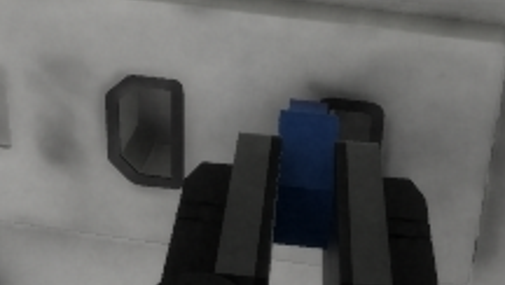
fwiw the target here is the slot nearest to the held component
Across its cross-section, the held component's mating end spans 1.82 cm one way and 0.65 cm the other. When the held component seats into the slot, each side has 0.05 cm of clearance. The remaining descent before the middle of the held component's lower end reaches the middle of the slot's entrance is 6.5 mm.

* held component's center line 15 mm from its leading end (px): (302, 186)
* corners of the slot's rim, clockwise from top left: (329, 108), (372, 113), (362, 206), (321, 201)
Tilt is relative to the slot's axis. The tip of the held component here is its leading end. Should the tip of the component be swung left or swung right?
It should be swung right.
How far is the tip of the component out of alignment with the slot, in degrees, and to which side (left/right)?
6 degrees, left
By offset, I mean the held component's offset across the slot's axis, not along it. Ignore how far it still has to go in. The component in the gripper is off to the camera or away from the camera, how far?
To the camera, 3 mm.
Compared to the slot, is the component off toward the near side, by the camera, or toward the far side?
Toward the near side, 3 mm.
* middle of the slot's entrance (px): (346, 158)
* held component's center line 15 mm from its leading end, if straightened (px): (288, 197)
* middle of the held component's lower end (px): (303, 150)
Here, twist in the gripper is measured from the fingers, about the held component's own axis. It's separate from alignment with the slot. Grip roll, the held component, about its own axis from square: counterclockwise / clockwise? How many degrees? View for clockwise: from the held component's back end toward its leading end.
1° clockwise
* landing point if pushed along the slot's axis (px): (309, 131)
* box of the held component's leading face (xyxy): [279, 98, 327, 199]
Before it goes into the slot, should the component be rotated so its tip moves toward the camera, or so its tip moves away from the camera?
It should be rotated so its tip moves toward the camera.
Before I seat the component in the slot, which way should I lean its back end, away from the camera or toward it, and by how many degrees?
Away from the camera, by 10 degrees.
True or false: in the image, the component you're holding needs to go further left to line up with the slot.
False
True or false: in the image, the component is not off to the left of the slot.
False
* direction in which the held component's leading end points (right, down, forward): [0.00, -0.40, 0.92]
